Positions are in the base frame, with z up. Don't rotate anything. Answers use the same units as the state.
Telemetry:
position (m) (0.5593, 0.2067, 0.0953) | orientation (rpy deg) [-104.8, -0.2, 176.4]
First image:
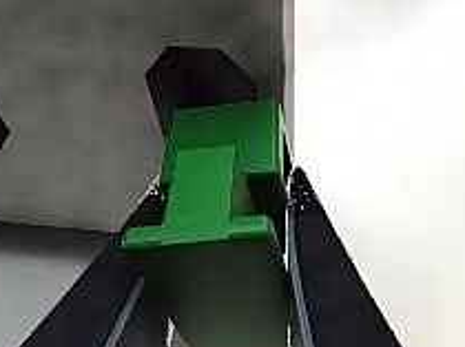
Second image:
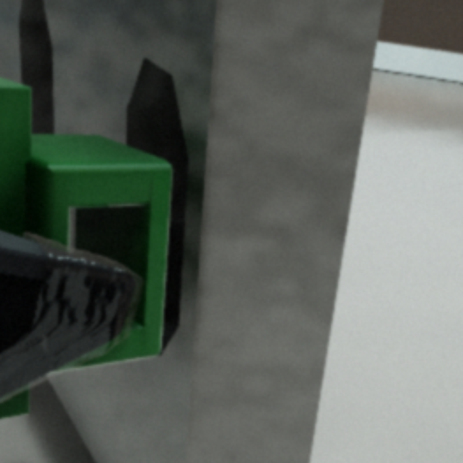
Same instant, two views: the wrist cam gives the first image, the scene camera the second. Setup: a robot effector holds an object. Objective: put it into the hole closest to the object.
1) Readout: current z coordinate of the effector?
0.0953 m
